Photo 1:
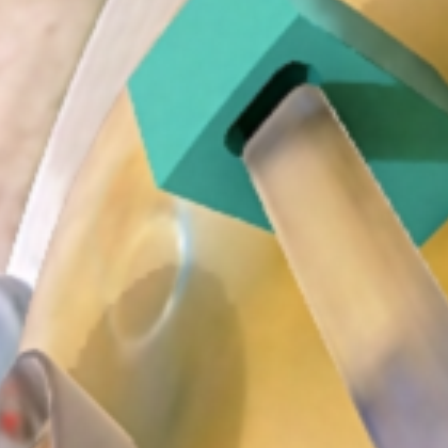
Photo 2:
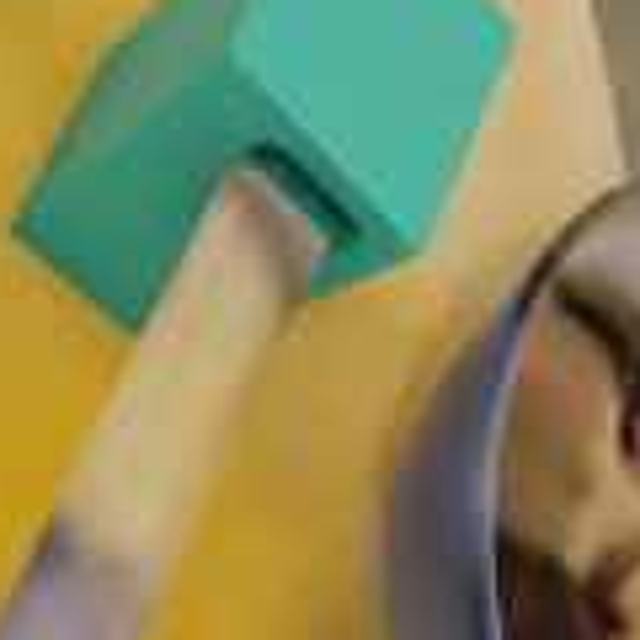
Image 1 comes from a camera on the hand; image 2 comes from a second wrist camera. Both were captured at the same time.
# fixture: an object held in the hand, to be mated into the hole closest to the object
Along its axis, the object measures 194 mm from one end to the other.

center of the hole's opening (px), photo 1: x=272, y=110
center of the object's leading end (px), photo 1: x=282, y=126
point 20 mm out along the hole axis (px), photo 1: x=306, y=175
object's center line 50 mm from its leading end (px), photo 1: x=389, y=331
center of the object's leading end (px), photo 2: x=276, y=213
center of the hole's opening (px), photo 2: x=298, y=199
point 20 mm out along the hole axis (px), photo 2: x=242, y=318
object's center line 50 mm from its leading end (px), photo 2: x=122, y=522
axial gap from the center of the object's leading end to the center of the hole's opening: 1.9 mm
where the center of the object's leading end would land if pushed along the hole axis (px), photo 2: x=281, y=202
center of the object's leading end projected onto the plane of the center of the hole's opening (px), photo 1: x=279, y=120

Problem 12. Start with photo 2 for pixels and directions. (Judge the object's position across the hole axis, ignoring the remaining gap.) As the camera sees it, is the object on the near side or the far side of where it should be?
the far side

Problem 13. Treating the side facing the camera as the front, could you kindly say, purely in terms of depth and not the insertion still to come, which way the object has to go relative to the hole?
Toward the front

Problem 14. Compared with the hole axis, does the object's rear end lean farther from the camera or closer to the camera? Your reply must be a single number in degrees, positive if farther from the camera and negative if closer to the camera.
0

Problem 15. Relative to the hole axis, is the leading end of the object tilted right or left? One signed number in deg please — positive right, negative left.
1
